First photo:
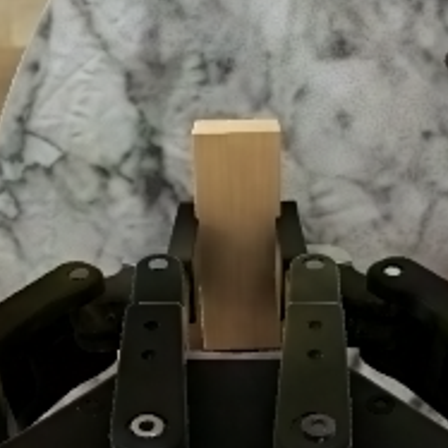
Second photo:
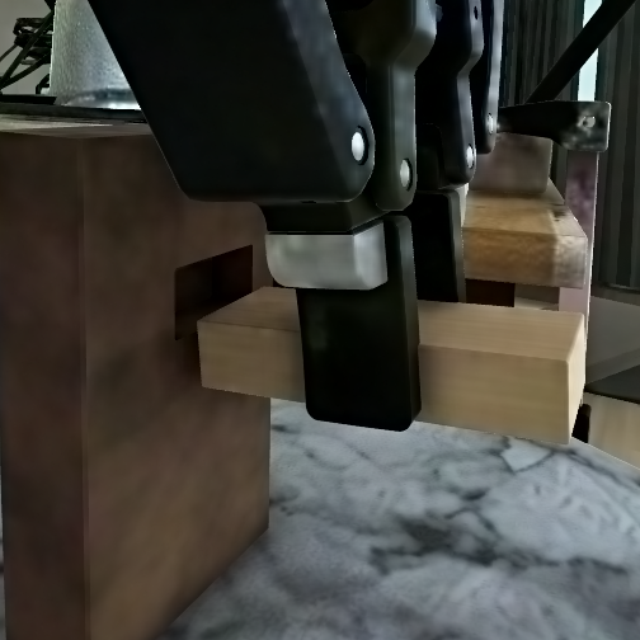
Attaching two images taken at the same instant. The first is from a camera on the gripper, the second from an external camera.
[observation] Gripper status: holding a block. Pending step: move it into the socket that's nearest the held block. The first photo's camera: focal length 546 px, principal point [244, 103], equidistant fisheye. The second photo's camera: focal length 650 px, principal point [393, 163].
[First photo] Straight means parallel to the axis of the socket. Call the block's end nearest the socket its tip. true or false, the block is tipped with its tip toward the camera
false
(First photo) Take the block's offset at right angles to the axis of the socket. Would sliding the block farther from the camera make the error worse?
Yes
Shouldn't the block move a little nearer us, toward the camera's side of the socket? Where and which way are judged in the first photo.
Yes
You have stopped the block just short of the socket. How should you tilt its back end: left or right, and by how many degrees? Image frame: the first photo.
Right, 3°
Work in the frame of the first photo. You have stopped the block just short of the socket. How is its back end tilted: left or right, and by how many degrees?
Left, 3°
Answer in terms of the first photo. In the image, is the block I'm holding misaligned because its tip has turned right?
Yes
